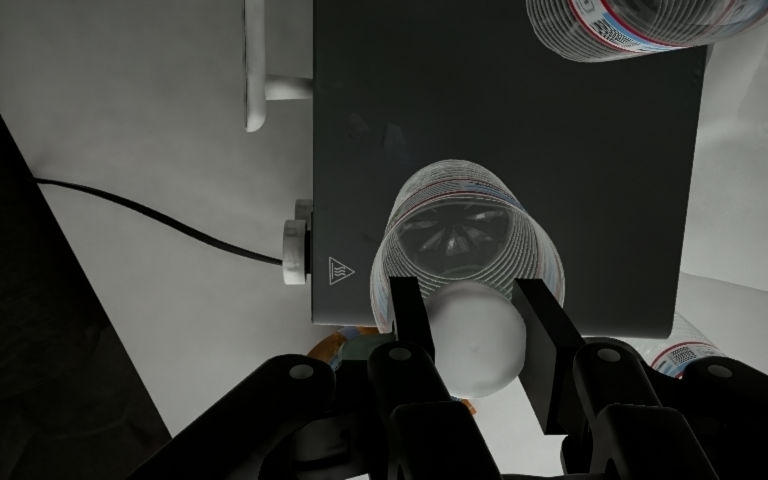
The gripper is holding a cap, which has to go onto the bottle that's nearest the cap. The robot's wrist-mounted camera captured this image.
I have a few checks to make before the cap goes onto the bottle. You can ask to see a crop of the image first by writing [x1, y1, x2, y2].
[350, 200, 570, 420]
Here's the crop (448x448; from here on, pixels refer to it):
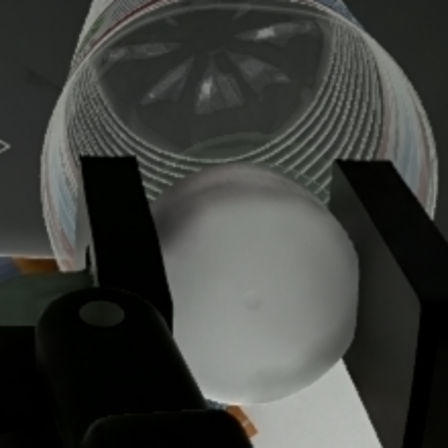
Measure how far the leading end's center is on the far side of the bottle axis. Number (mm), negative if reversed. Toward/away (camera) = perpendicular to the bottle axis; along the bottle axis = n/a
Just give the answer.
-4
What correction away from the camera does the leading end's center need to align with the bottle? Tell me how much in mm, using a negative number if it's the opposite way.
4
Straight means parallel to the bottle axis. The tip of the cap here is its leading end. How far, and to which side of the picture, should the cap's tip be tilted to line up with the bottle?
8.0° to the right
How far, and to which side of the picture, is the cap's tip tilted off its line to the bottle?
8.0° to the left
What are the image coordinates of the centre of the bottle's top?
(251, 265)
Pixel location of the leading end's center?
(234, 270)
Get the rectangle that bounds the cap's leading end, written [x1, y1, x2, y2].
[124, 162, 343, 375]
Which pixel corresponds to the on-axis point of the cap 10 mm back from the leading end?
(250, 297)
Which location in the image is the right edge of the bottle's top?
(358, 251)
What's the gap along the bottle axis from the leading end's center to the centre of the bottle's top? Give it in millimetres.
12 mm
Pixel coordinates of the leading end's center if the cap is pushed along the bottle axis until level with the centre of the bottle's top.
(230, 237)
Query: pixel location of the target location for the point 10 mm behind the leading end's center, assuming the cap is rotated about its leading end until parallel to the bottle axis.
(238, 301)
